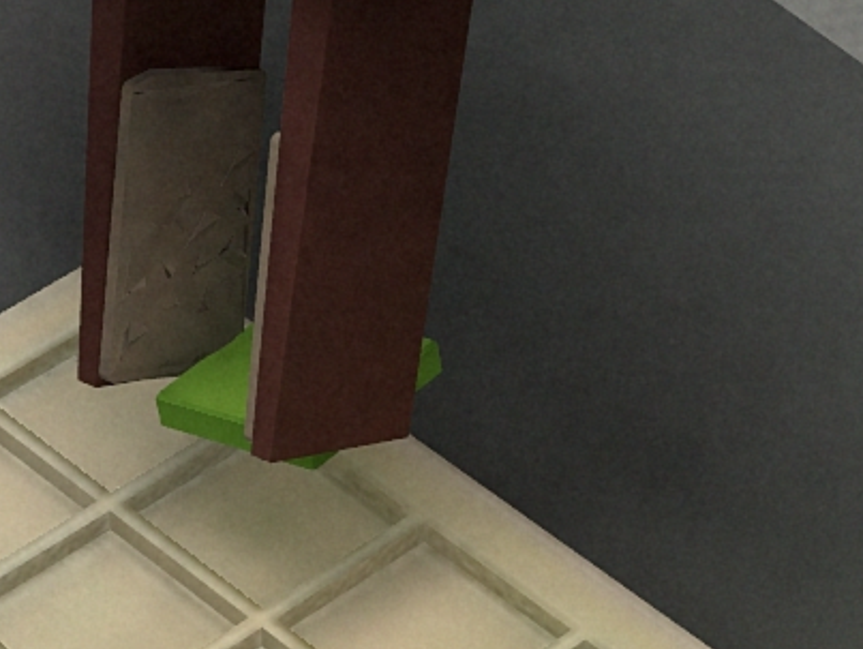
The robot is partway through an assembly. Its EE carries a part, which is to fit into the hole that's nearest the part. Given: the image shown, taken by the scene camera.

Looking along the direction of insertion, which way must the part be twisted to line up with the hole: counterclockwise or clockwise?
clockwise
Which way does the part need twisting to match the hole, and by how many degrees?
Clockwise, 9°
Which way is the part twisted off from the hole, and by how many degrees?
Counterclockwise, 9°
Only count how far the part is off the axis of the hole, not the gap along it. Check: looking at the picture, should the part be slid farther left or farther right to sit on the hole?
Farther left
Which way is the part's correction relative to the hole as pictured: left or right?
Left
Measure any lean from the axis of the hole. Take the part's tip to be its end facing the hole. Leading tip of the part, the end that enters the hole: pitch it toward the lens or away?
Away
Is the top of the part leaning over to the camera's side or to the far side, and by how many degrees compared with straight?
To the far side, 12 degrees.
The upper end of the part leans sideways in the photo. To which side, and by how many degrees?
Left, 10°
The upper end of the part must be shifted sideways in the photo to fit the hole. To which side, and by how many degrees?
Right, 10°
